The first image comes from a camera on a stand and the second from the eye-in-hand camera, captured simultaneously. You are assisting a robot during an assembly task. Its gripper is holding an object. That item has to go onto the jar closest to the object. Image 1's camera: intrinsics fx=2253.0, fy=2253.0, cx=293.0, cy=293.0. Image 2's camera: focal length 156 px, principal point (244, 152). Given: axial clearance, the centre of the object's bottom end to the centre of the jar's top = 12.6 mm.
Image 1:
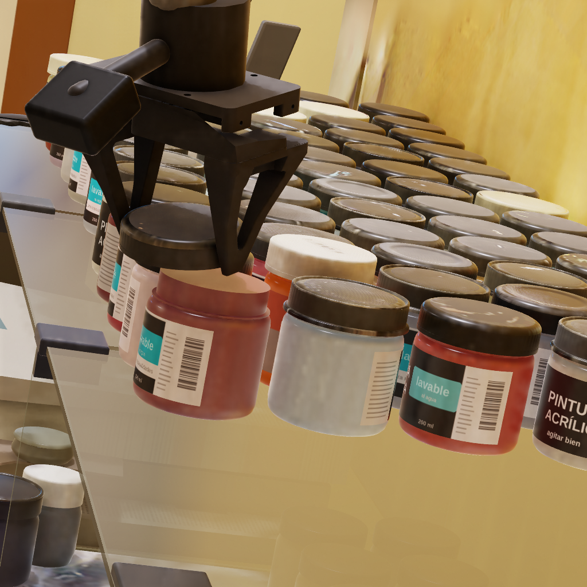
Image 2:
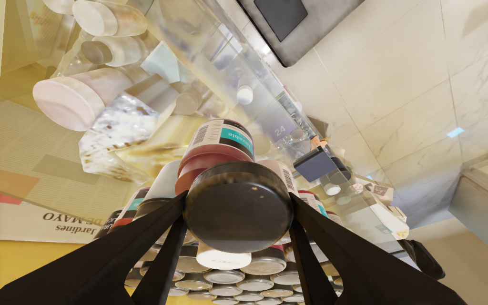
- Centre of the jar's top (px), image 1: (215, 278)
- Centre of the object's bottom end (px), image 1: (182, 247)
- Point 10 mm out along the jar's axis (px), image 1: (218, 260)
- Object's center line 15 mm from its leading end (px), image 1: (184, 221)
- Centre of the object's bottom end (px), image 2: (238, 203)
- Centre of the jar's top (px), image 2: (214, 195)
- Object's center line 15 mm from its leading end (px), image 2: (238, 222)
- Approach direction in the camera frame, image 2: [0.00, -0.61, 0.79]
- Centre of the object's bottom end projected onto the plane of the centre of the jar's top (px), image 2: (239, 189)
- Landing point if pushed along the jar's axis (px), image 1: (178, 269)
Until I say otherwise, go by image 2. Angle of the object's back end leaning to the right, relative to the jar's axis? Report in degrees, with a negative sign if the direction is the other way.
-1
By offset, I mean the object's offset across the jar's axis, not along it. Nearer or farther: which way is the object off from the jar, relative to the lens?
Nearer
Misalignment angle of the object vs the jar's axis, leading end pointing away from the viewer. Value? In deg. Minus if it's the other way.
+11
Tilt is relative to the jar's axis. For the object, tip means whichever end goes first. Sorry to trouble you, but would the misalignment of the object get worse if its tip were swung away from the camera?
Yes
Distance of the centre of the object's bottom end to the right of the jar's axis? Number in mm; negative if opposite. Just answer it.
+18
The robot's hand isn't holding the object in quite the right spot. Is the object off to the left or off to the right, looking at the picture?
It's off to the right.
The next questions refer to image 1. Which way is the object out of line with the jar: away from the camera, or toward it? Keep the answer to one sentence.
It is out of line away from the camera.
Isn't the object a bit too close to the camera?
No
